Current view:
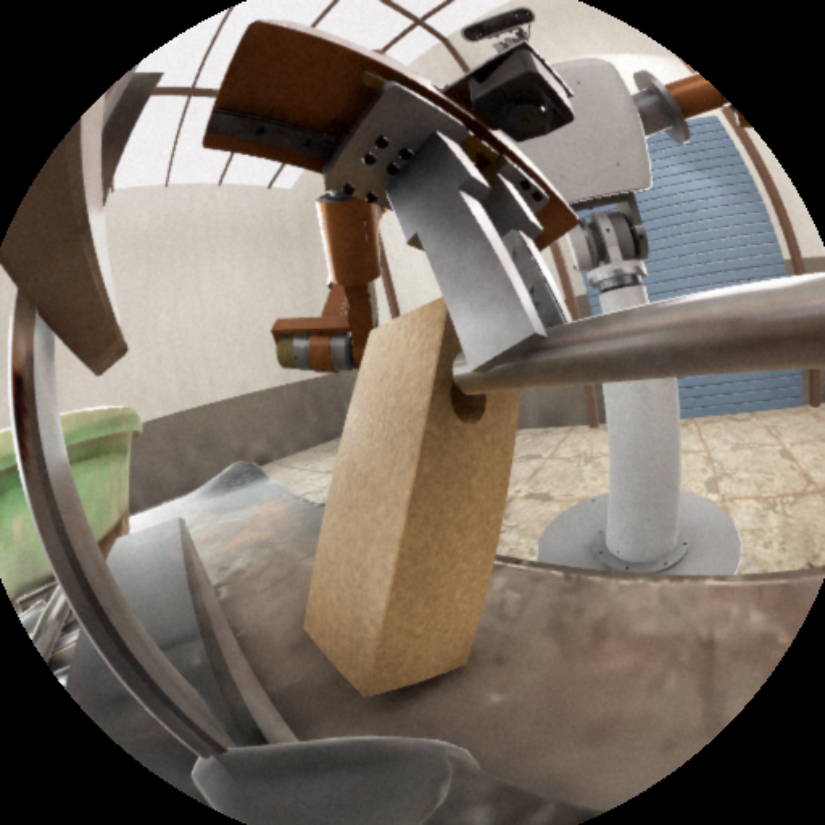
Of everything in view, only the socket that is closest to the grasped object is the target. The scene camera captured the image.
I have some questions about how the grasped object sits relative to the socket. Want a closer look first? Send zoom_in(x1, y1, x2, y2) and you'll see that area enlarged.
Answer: zoom_in(380, 210, 700, 530)
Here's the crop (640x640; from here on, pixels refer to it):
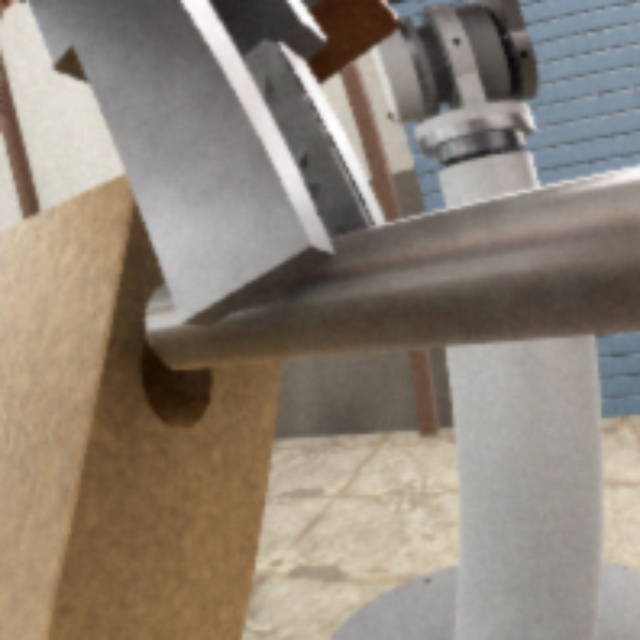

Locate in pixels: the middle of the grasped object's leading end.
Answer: (167, 328)

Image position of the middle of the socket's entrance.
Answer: (179, 373)

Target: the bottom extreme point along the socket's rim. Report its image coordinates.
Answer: (187, 429)

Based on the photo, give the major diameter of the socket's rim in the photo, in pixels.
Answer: 112 px

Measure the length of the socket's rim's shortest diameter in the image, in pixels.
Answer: 70 px

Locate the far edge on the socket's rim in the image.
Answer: (211, 366)

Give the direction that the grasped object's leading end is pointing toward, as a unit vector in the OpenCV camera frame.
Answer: [-0.64, 0.06, 0.77]

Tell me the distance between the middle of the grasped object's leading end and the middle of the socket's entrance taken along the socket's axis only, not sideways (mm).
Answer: 2 mm

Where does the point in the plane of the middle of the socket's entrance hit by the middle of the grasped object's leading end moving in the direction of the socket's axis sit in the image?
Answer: (155, 330)

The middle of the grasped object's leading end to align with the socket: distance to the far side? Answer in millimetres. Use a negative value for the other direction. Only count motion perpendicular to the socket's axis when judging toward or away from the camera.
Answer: 4

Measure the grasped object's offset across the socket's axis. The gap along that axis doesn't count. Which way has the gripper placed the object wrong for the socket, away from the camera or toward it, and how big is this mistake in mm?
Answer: Toward the camera, 4 mm.

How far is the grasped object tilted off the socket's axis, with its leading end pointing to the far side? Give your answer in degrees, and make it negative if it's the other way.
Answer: 1

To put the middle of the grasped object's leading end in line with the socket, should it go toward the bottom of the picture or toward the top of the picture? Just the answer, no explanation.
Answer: Down

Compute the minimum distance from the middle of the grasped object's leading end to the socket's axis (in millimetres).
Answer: 7 mm
